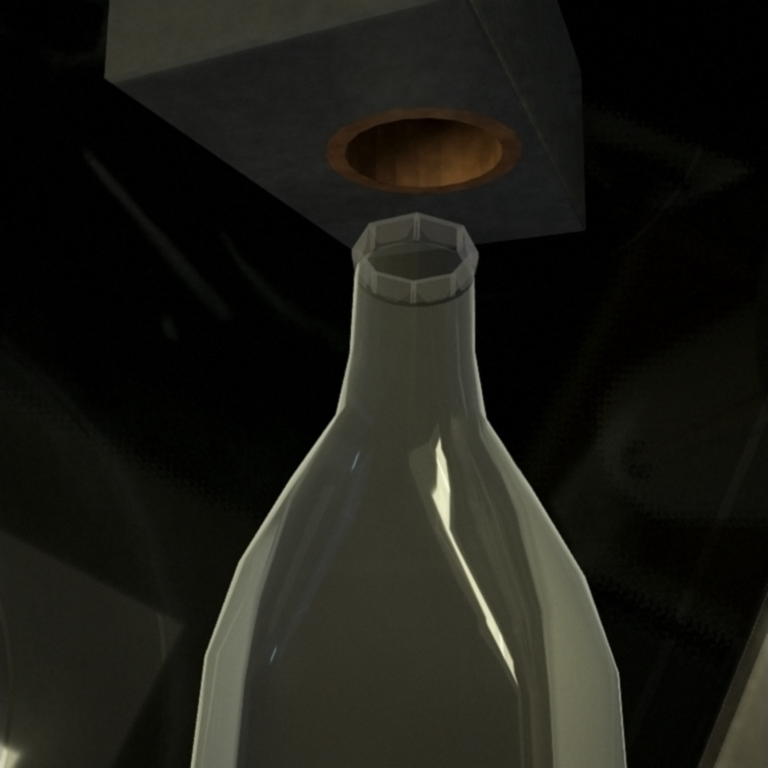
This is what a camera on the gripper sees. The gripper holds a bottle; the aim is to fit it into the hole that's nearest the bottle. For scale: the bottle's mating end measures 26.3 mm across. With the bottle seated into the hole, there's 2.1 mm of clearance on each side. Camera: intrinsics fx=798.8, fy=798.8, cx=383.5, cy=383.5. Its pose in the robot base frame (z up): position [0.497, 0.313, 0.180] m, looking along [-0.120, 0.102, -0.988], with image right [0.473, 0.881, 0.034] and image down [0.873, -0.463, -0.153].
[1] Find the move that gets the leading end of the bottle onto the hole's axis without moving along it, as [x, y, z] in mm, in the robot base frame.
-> [0.4, 0.8, 9.8]

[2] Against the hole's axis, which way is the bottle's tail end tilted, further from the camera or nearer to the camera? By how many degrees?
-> nearer, 16 deg

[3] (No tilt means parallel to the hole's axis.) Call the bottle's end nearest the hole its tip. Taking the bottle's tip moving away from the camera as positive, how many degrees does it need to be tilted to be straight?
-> -16°

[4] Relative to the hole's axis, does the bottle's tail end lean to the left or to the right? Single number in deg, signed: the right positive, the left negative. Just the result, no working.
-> -1

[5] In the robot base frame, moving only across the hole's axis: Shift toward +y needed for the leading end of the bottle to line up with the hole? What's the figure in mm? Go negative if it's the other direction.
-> 0.8

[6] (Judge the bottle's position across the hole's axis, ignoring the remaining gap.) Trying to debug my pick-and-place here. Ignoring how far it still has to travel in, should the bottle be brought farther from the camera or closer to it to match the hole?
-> Closer

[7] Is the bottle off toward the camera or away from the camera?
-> away from the camera

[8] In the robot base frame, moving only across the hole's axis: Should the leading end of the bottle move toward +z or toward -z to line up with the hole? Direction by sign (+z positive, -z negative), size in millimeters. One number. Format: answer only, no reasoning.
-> 9.8

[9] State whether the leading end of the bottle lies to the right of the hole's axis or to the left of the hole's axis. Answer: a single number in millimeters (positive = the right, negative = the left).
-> -1.6

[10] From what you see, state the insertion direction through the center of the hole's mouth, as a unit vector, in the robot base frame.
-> [-0.88, 0.48, 0.00]

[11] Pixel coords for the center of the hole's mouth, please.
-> (423, 155)

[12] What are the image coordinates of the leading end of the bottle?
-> (415, 250)

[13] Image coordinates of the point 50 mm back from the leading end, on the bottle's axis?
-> (409, 486)

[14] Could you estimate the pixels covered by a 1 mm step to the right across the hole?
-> 5.1

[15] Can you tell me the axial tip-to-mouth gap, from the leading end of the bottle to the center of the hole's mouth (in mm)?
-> 16.0 mm

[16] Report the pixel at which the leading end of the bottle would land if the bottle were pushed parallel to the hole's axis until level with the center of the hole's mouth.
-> (415, 176)

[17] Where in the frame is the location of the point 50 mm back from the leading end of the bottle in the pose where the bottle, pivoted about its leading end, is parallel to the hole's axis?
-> (414, 498)
